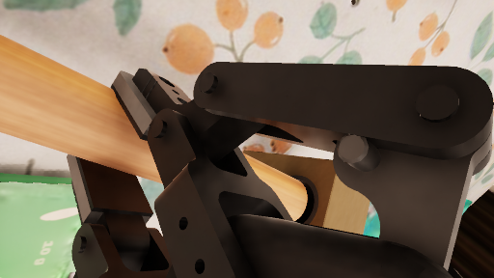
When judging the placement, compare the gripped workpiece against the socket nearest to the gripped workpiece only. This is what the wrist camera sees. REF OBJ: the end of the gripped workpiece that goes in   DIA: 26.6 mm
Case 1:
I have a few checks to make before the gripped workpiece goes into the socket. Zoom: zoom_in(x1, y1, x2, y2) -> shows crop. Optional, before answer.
zoom_in(240, 150, 340, 250)
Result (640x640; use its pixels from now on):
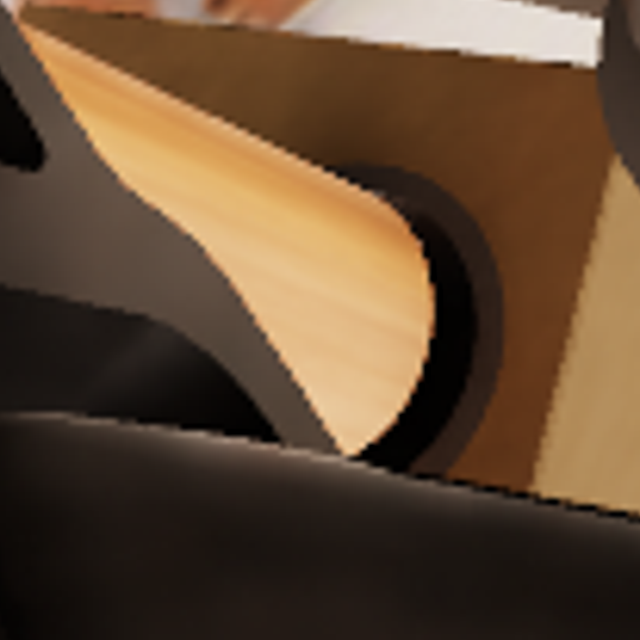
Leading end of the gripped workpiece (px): (318,326)
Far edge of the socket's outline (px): (225,293)
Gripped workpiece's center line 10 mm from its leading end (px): (250,299)
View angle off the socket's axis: 37°
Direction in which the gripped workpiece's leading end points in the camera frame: [0.69, 0.37, 0.62]
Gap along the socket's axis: 3.4 mm
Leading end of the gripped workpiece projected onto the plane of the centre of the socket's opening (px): (338,335)
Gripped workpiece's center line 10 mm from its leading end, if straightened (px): (253,300)
